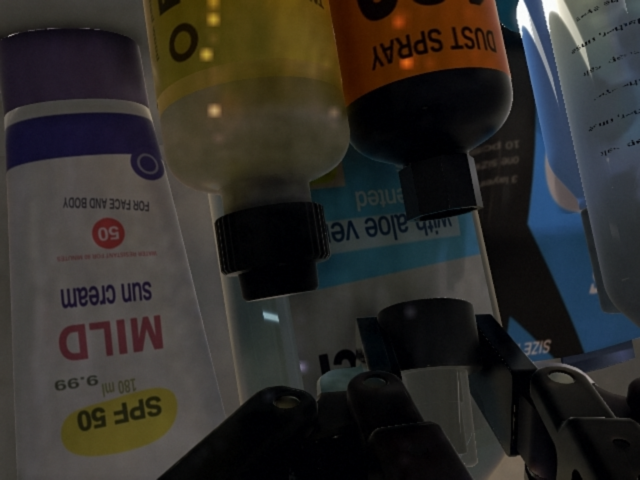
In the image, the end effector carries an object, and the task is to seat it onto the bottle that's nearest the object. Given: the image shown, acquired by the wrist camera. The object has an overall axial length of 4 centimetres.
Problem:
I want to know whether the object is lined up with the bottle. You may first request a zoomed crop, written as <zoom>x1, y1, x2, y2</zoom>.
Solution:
<zoom>240, 150, 570, 480</zoom>
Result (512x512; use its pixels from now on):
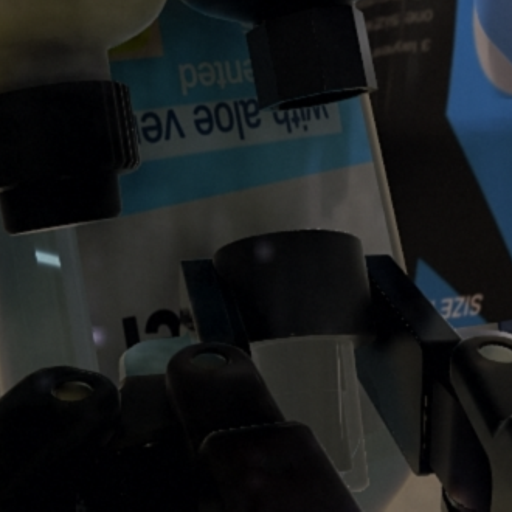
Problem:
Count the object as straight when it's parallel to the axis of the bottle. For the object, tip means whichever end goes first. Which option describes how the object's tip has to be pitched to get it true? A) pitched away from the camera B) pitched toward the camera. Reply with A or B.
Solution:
B
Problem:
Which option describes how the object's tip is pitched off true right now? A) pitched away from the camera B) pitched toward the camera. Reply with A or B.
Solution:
A
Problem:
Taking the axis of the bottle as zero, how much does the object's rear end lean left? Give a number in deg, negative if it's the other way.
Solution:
3
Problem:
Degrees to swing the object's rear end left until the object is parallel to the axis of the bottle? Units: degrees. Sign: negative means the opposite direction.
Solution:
-3
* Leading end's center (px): (286, 248)
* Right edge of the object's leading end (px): (361, 239)
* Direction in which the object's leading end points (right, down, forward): [-0.06, -0.93, 0.36]
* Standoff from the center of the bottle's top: 24.7 mm
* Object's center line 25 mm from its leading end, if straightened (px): (312, 392)
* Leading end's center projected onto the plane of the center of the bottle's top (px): (260, 110)
